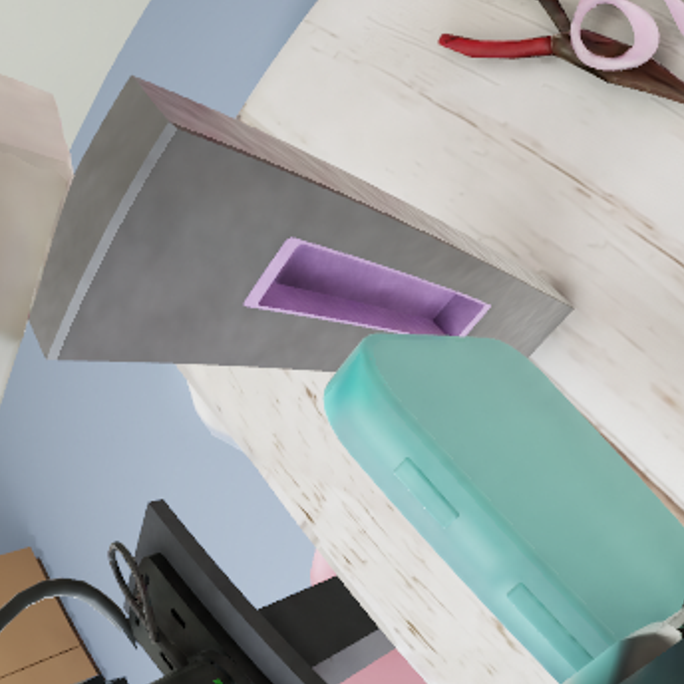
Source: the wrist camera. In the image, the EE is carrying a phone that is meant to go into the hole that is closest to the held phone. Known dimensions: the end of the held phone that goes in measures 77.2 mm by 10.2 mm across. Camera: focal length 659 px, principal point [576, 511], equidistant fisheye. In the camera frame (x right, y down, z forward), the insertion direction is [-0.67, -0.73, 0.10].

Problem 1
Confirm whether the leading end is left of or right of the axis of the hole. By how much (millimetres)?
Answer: left, 1.6 mm
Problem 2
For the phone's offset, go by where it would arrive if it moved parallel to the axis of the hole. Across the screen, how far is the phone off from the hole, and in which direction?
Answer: 1.6 mm to the left
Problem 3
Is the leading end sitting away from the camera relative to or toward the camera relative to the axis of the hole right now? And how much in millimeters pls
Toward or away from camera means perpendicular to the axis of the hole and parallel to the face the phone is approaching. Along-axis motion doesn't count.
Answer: toward, 25.0 mm
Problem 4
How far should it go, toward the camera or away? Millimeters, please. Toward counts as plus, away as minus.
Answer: -25.0 mm
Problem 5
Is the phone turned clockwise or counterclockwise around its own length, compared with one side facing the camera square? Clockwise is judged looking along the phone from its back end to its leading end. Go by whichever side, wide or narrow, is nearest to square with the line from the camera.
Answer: counterclockwise
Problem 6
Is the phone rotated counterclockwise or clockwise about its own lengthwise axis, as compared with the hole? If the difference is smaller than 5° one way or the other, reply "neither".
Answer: neither
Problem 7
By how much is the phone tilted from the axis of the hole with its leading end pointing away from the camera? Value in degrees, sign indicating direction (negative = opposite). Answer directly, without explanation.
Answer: -7.3
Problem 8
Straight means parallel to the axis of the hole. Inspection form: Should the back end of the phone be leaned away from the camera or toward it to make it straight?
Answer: The back end should be leaned 7.3° toward the camera.
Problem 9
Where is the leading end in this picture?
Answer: [430, 353]
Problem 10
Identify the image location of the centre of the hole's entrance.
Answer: [394, 302]
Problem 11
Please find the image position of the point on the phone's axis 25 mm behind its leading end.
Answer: [520, 451]
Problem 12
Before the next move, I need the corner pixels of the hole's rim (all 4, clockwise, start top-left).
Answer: [300, 241], [486, 304], [453, 342], [256, 305]
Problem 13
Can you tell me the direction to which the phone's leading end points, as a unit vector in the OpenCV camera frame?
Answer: [-0.68, -0.74, -0.03]
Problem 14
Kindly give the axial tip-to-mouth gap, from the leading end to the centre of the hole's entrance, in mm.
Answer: 27.5 mm
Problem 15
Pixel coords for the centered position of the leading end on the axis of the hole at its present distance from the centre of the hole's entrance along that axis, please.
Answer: [467, 381]
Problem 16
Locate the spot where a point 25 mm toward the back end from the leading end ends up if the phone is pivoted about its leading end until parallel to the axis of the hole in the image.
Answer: [519, 449]
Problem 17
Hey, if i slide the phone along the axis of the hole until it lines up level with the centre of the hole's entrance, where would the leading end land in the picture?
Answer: [348, 264]
